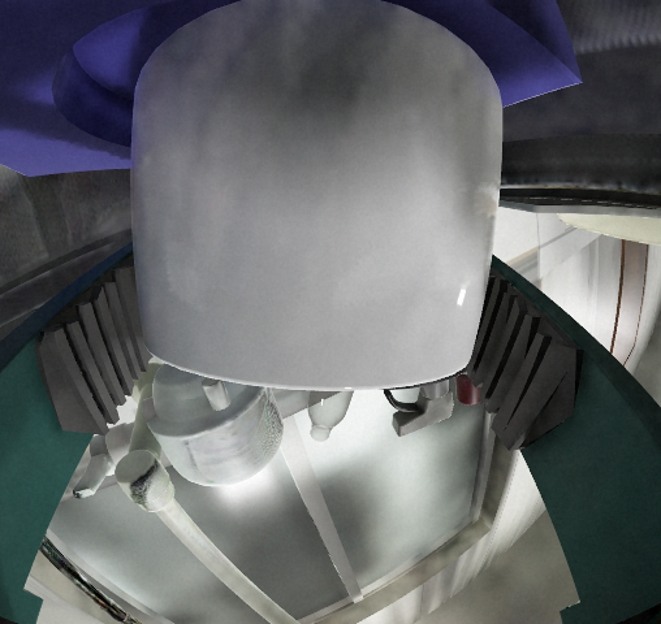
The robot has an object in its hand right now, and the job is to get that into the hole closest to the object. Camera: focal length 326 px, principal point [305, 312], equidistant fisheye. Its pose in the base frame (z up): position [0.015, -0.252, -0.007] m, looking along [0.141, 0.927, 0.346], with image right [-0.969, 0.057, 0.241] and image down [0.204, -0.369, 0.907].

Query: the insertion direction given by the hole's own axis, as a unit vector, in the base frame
[-0.26, 0.21, -0.94]
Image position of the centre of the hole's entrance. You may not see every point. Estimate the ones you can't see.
[219, 111]
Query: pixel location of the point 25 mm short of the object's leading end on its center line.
[313, 226]
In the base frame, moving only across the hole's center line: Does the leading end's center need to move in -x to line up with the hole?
No
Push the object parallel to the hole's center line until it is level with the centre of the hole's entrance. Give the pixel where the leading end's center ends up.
[318, 103]
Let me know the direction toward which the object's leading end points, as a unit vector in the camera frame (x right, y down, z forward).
[0.05, -1.00, -0.08]
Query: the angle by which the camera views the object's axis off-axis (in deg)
62
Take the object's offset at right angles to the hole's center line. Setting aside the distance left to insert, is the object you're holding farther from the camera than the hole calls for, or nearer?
Nearer
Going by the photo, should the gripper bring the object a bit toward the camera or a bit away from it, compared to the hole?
A bit away from the camera, 7.6 mm.
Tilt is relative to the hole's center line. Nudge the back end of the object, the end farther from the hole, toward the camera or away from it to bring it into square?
Away from it
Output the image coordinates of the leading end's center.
[317, 124]
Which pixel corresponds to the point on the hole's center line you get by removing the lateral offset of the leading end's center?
[217, 131]
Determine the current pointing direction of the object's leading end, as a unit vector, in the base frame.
[-0.26, 0.29, -0.92]
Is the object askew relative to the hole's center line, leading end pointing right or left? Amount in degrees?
1° right
